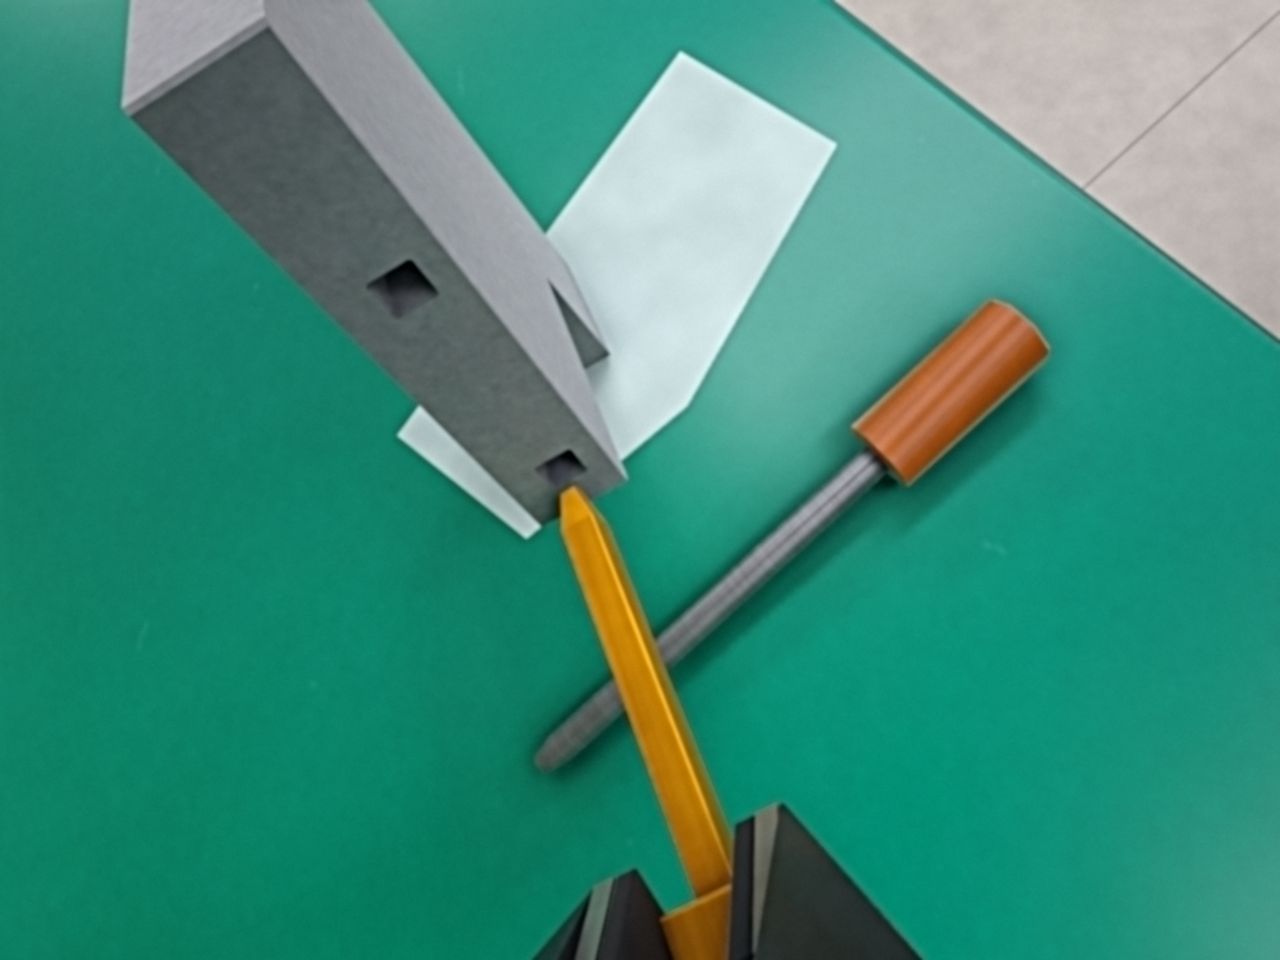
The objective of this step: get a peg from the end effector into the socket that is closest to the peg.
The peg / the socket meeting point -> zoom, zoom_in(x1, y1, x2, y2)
zoom_in(440, 410, 720, 690)
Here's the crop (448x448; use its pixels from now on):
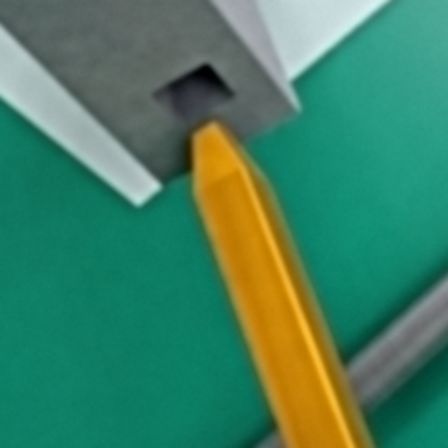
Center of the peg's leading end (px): (209, 131)
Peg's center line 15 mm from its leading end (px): (266, 281)
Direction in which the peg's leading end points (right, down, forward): [-0.34, -0.80, 0.50]
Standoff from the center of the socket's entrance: 3 mm
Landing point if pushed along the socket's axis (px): (201, 108)
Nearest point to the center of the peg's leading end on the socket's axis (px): (201, 118)
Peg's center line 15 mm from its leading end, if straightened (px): (257, 270)
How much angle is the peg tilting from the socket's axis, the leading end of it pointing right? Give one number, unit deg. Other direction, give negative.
-1.5
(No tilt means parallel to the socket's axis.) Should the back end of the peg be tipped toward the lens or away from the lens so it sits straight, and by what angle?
Toward the lens, 8.4°
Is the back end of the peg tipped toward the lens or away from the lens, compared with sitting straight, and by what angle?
Away from the lens, 8.4°
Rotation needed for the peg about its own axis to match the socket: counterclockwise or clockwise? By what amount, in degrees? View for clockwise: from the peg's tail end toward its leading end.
5.5° clockwise
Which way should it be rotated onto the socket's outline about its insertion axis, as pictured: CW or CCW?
CW
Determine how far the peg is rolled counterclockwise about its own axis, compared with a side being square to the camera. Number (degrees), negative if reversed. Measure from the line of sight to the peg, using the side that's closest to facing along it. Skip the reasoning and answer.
19.2
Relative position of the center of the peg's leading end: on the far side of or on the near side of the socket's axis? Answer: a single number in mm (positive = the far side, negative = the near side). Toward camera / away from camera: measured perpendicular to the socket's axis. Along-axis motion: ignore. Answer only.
2
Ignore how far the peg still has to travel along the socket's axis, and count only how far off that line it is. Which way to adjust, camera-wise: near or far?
Near.
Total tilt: 8.5°
